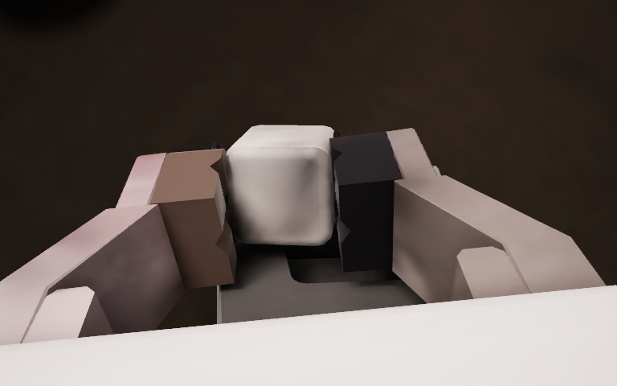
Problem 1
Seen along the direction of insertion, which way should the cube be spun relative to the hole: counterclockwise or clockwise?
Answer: It should be spun counterclockwise.
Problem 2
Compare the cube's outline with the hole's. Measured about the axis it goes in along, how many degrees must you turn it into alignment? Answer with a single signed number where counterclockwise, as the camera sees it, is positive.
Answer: +17 degrees
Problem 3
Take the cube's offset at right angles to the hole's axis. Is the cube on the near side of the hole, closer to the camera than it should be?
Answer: Yes
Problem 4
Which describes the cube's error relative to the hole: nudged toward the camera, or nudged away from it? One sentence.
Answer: It's nudged toward the camera.
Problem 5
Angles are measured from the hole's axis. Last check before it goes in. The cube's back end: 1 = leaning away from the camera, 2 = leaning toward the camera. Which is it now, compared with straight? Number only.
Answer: 1
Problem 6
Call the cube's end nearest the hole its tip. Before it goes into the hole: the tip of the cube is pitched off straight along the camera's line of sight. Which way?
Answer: Toward the lens
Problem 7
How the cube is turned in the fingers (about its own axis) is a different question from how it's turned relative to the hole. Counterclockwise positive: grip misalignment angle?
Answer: -9°
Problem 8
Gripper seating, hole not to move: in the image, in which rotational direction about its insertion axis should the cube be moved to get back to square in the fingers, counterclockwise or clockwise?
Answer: Counterclockwise
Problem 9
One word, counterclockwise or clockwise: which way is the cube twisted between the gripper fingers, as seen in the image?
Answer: clockwise
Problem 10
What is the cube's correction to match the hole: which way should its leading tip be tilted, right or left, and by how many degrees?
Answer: Left, 6 degrees
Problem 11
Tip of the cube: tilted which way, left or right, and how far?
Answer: 6° to the right
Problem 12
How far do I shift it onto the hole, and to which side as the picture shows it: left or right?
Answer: 11 mm to the right
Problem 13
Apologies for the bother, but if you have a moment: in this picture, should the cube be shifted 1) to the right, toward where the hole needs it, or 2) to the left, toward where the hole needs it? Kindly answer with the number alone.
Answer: 1
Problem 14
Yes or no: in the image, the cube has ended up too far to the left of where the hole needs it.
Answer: Yes
